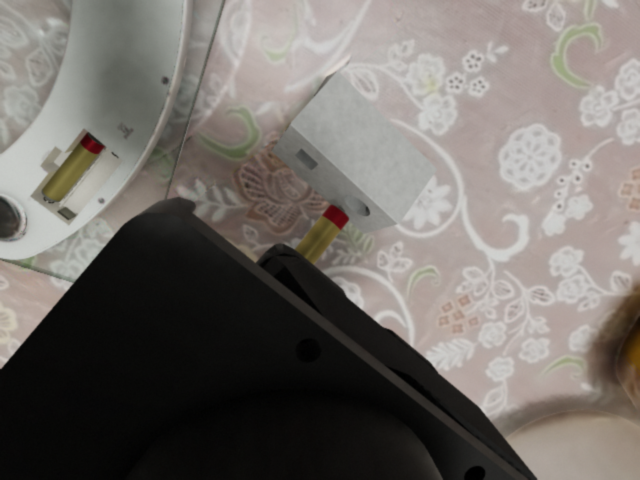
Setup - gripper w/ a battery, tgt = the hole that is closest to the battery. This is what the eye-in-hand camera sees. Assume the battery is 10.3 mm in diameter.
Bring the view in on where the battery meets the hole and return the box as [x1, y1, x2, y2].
[290, 160, 390, 260]
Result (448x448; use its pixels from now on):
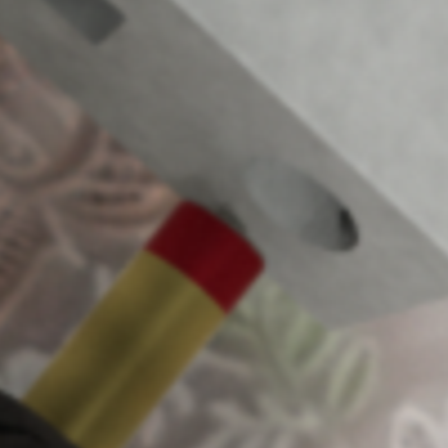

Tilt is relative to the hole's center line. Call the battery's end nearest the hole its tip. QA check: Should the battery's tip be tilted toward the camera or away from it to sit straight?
The tip should be tilted 12° away from the camera.

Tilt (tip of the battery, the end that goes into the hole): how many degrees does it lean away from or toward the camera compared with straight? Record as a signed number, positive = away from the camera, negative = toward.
-12°

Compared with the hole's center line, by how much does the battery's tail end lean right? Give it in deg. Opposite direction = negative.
-1

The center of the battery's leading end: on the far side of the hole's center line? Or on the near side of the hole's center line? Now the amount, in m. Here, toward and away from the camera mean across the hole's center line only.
Far side, 0.005 m

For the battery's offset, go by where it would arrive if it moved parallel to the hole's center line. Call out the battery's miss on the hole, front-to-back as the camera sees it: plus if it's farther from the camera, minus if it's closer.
+5 mm

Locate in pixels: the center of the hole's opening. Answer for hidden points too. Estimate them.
[299, 205]

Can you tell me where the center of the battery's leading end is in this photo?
[233, 219]

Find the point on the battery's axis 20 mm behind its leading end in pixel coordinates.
[100, 387]

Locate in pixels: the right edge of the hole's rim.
[354, 247]

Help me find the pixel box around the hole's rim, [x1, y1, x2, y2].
[242, 156, 358, 251]

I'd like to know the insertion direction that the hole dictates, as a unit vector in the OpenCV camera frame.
[0.58, -0.76, 0.30]

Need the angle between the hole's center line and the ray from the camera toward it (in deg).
65°

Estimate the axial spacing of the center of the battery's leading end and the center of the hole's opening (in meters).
0.003 m

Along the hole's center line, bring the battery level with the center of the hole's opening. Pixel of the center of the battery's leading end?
[252, 195]
